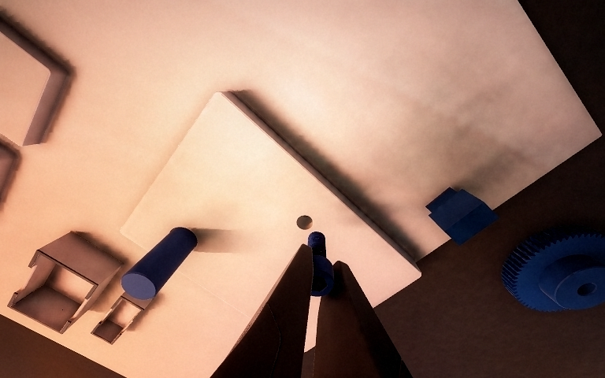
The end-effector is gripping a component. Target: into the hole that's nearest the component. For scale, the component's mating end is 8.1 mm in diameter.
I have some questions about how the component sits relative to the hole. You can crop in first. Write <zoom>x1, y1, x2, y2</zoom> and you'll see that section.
<zoom>260, 190, 360, 290</zoom>
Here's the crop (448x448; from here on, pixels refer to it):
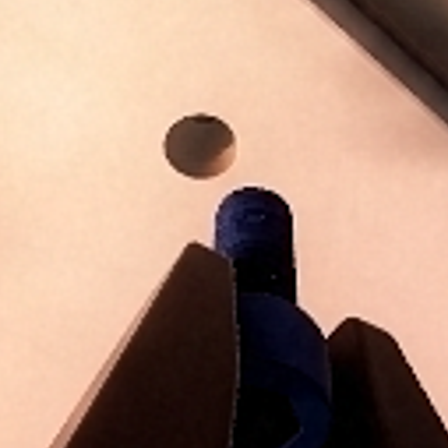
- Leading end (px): (253, 216)
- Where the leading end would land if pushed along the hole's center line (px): (252, 132)
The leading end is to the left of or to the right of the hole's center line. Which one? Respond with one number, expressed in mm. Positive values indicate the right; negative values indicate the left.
6
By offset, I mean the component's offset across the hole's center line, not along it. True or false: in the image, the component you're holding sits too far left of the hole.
False
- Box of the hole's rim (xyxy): [164, 115, 237, 178]
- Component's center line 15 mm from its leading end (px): (253, 310)
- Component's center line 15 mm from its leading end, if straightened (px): (255, 311)
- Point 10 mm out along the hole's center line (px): (197, 192)
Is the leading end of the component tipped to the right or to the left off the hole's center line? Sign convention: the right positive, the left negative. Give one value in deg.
1
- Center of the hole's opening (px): (201, 147)
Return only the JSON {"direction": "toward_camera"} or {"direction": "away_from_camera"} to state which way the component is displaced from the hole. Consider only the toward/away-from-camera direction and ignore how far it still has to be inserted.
{"direction": "toward_camera"}
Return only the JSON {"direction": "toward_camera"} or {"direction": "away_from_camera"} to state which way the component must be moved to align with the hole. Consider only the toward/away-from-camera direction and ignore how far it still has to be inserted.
{"direction": "away_from_camera"}
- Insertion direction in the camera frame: [0.05, -0.37, 0.93]
